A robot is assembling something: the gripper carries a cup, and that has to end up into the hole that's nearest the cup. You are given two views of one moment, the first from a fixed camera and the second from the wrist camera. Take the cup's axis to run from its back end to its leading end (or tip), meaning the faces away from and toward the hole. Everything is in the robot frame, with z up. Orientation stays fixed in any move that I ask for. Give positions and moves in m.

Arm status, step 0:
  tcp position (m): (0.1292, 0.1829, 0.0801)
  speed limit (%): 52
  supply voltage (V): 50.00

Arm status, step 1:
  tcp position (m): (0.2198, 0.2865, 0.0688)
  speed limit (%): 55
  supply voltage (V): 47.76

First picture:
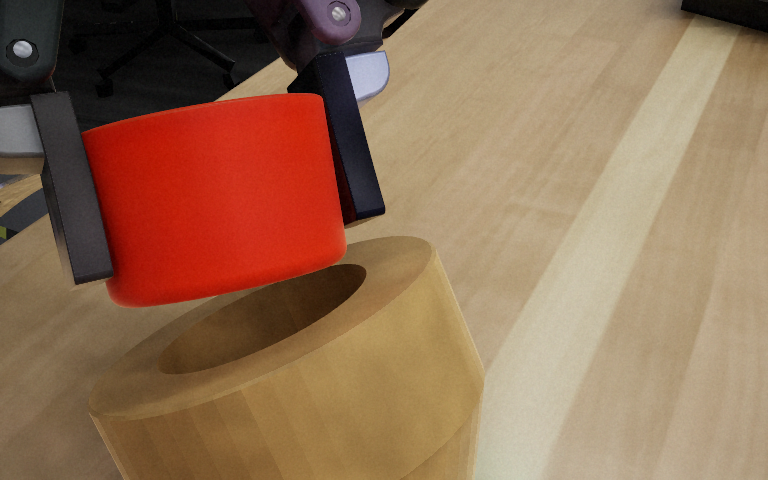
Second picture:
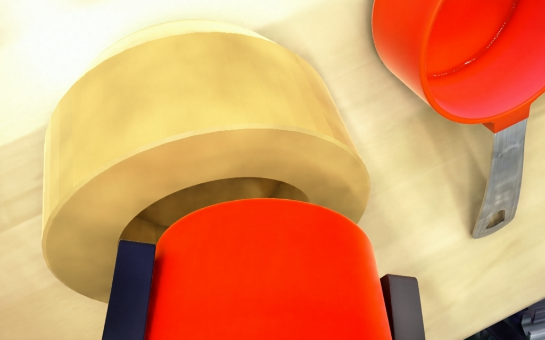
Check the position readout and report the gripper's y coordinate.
0.2865 m
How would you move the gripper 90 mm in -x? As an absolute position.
(0.1298, 0.2865, 0.0688)
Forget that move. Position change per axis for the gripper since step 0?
(0.0906, 0.1036, -0.0113)
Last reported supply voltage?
47.76 V
